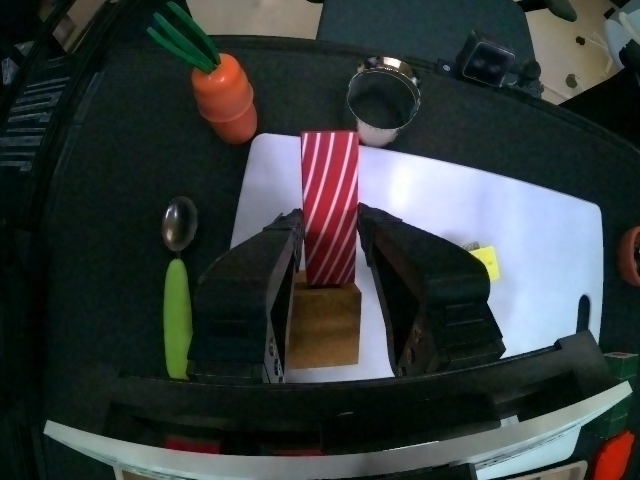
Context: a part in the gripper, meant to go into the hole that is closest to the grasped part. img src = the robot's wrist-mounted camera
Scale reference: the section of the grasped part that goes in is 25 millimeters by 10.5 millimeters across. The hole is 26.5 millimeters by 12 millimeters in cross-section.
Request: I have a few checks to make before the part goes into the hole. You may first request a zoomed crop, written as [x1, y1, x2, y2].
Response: [210, 100, 460, 350]
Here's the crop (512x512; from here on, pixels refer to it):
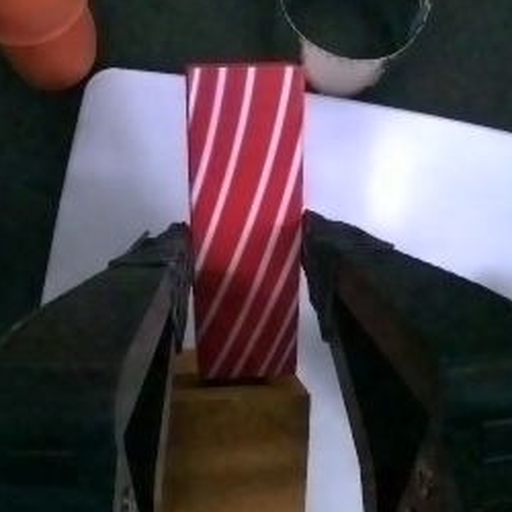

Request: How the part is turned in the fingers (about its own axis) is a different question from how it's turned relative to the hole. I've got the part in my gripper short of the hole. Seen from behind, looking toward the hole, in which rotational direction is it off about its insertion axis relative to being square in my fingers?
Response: Counter-clockwise

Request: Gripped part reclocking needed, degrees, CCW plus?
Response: -4°

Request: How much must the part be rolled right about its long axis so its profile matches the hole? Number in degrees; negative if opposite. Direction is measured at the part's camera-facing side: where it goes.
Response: 1

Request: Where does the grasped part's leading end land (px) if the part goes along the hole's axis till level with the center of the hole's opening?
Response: (245, 385)

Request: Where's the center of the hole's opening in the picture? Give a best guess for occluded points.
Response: (217, 379)

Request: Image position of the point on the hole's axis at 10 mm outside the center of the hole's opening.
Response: (216, 343)

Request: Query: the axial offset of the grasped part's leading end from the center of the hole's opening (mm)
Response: 5

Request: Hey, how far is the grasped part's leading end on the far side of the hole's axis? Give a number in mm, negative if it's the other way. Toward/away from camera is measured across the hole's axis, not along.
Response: -5

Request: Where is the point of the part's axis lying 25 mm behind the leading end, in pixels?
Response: (245, 280)

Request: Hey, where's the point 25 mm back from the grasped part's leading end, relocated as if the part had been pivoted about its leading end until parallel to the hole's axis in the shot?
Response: (245, 273)

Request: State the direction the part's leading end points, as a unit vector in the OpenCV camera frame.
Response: [0.01, 0.90, 0.43]

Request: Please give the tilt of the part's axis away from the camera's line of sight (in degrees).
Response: 57

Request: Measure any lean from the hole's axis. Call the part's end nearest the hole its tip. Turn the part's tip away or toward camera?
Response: toward

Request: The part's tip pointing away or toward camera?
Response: away

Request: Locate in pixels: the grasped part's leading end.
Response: (245, 368)

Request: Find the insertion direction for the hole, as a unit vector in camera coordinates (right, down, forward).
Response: [0.01, 0.98, 0.21]
